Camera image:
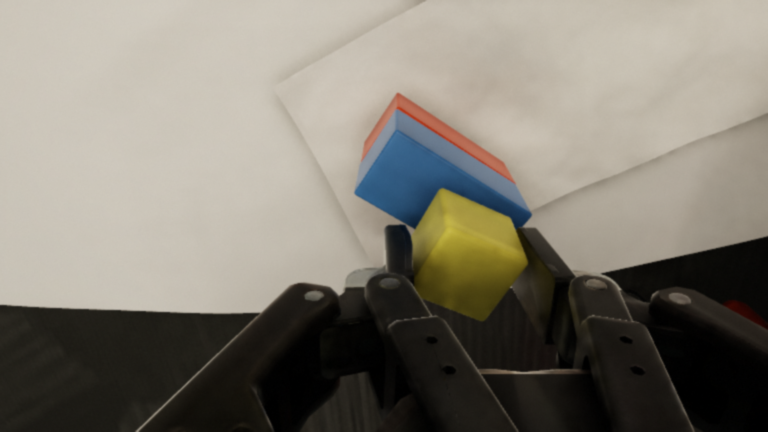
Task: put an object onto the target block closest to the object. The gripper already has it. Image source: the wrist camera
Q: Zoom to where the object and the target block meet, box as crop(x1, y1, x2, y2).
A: crop(330, 110, 640, 420)
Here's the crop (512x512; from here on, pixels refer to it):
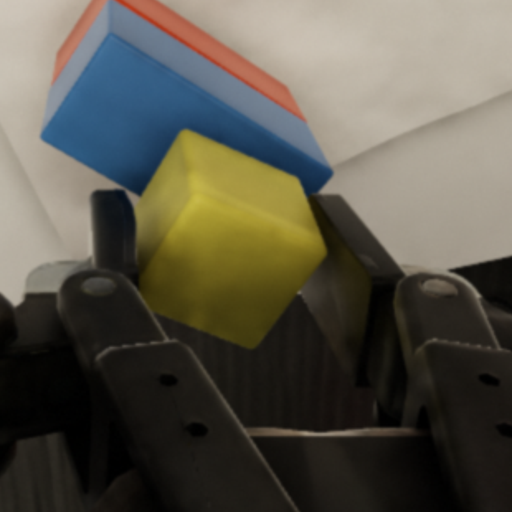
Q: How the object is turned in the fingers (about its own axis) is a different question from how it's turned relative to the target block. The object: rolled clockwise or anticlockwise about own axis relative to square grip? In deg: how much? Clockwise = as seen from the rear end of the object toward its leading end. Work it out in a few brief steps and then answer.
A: Across its leading end, its midline runs from [151, 175] to [266, 225]
Square in the fingers, that would run from [143, 198] to [276, 203]
So it's rolled about 24° clockwise
Answer: 24 deg clockwise
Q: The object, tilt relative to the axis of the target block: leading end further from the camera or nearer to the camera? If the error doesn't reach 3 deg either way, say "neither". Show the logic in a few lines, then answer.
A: If it were straight, the object would be seen about 29° from end-on
It's seen about 33° from end-on
Its rear end leans 33 - 29 = 4° further from the camera, so its leading end points nearer to the camera
Answer: Nearer
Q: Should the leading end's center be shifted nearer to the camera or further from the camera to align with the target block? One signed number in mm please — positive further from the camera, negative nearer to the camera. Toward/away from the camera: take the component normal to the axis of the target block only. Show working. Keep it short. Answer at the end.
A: Leading end at [210, 200], target block at [188, 157]
Gap along the axis ≈ 2.4 mm
Pushed straight on, it lands at [208, 195]
Its miss has a component of 42.2 px further from the camera
Scale that way ≈ 4.08 px/mm
Offset = 42.2 / 4.08 = 10.3 mm
Answer: -10.3
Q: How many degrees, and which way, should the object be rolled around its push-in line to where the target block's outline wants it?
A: 7° clockwise.
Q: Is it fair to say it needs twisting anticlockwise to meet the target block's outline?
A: No
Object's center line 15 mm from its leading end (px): [218, 240]
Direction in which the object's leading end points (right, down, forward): [0.01, -0.50, 0.86]
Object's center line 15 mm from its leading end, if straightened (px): [218, 236]
